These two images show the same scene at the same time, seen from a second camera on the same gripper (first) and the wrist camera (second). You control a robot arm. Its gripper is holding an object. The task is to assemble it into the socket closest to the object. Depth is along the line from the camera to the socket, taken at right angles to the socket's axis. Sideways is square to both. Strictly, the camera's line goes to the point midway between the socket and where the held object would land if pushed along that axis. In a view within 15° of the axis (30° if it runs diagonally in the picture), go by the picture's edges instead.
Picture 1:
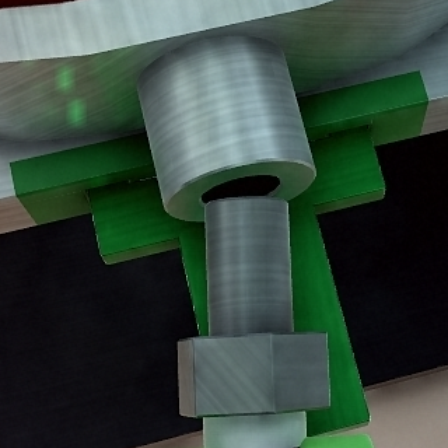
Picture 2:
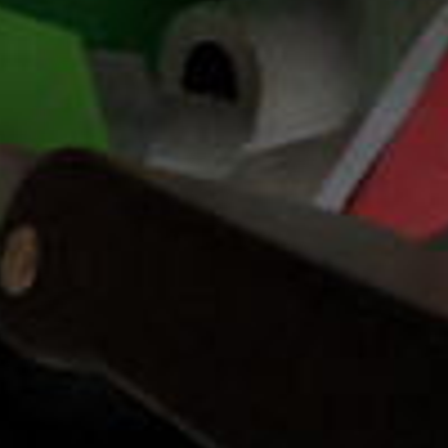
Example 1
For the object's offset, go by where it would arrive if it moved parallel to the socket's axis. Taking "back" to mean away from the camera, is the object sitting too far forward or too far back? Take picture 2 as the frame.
too far forward
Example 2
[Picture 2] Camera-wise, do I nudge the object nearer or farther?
farther
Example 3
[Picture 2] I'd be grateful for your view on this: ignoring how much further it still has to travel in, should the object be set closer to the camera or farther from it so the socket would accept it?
farther
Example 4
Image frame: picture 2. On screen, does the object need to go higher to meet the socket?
Yes
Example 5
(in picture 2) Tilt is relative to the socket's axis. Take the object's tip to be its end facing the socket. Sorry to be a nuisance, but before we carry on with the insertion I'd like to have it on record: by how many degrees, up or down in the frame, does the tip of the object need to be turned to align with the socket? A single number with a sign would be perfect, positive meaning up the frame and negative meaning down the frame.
+15°
